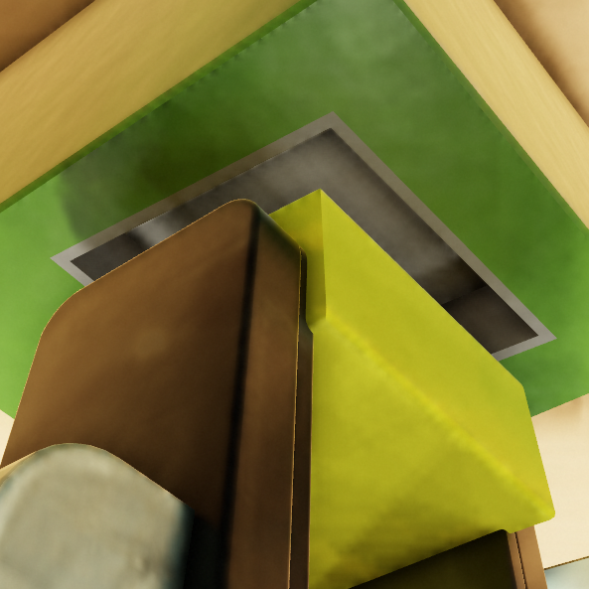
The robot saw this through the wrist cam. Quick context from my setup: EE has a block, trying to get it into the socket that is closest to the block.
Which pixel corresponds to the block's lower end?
[301, 345]
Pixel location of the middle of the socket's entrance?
[308, 299]
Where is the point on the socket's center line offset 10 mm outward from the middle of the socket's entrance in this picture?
[309, 384]
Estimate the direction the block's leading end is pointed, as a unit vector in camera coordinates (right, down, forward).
[0.03, -0.56, 0.83]
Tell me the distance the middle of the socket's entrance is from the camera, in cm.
9.5 cm
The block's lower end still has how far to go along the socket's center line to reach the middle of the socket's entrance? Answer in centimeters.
0.57 cm
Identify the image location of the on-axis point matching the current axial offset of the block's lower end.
[308, 345]
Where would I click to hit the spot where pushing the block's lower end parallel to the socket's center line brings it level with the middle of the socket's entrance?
[301, 298]
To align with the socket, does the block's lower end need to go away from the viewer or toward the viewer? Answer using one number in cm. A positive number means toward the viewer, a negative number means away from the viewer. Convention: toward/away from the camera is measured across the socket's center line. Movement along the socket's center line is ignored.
-0.01
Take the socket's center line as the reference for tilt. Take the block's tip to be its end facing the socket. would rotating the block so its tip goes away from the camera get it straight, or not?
no
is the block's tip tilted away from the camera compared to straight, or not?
yes
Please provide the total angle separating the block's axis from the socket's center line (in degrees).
2°
